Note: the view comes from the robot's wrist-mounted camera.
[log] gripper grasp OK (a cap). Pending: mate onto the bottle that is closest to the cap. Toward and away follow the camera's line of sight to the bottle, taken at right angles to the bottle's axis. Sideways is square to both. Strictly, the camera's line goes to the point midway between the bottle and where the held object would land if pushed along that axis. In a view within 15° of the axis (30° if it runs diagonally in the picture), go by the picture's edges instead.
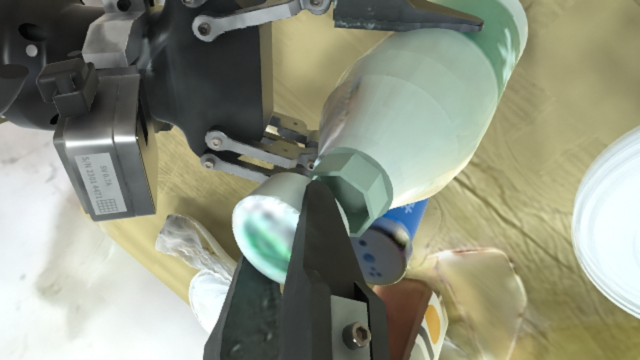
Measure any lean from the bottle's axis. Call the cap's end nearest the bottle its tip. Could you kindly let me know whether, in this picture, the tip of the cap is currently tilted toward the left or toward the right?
The tip is tilted toward the right.
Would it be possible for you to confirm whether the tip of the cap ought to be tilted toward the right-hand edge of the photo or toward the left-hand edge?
It ought to be tilted toward the left-hand edge.
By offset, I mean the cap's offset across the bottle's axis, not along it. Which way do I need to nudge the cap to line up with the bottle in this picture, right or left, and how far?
Right, 5.6 mm
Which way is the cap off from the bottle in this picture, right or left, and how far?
Left, 5.6 mm
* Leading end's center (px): (303, 216)
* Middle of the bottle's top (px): (335, 205)
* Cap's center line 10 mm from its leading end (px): (284, 236)
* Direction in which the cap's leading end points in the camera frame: [0.48, -0.48, 0.73]
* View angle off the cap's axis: 47°
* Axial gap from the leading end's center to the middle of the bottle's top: 9.5 mm
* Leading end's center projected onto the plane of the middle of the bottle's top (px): (317, 198)
